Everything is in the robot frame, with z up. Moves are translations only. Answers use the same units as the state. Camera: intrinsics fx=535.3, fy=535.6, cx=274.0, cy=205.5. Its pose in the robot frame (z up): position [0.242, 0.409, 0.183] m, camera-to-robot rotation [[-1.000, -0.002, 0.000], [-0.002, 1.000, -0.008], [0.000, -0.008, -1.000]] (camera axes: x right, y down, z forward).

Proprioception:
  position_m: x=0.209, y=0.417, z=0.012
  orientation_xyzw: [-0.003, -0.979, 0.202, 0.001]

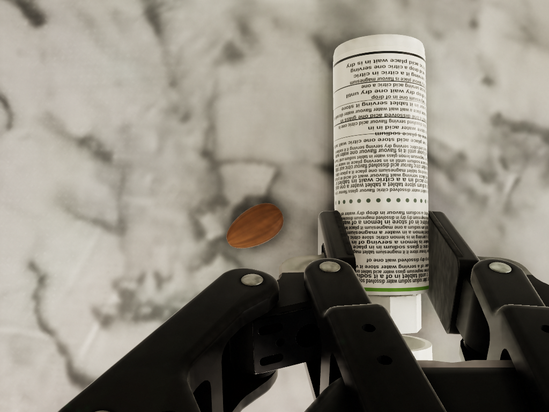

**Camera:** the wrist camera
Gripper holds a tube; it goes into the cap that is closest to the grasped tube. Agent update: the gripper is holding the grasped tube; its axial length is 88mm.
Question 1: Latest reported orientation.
[-0.003, -0.979, 0.202, 0.001]
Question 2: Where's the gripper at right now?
x=0.209, y=0.417, z=0.012
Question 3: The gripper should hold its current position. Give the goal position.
x=0.209, y=0.417, z=0.012
